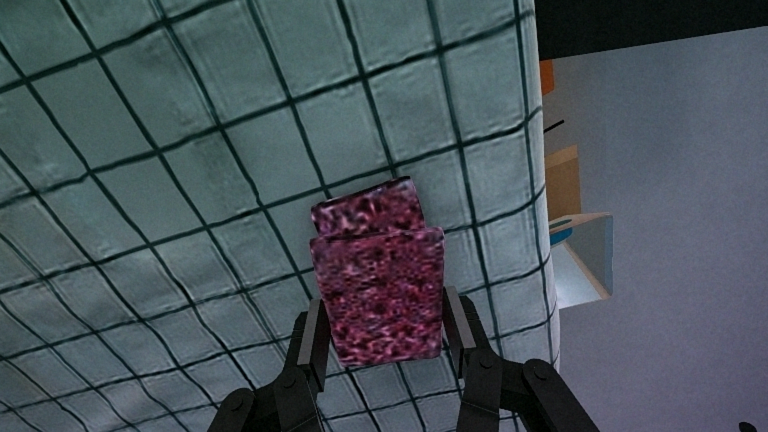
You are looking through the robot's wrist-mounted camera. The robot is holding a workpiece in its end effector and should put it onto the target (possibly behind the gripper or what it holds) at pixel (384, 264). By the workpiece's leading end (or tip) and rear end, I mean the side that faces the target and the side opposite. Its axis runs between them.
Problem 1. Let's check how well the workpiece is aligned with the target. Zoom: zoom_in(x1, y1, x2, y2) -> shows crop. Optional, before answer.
zoom_in(210, 70, 540, 400)
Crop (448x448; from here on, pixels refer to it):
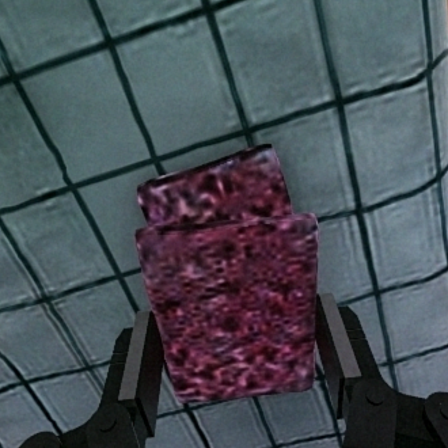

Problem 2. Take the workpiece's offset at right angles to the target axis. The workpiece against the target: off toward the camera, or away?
away

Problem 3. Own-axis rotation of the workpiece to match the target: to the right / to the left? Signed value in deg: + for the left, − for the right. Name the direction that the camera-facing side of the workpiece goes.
12

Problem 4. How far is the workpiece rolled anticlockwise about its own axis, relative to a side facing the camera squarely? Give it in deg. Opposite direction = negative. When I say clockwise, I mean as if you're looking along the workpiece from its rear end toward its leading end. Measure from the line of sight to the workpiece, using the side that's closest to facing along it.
2

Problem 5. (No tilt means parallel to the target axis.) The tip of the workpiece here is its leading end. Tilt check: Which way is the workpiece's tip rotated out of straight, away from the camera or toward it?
The tip is rotated 8° toward the camera.
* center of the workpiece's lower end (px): (236, 315)
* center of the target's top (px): (236, 263)
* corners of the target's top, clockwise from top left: (129, 189), (274, 144), (326, 325), (206, 356)
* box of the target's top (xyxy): [129, 144, 326, 356]
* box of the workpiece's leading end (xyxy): [132, 207, 317, 395]
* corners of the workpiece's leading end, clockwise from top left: (132, 225), (317, 207), (313, 381), (178, 395)
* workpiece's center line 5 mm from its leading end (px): (237, 326)
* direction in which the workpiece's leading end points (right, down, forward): [-0.05, -0.52, 0.85]
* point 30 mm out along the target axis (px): (238, 306)
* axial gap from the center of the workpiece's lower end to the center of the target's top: 28 mm
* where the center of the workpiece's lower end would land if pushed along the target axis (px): (235, 275)
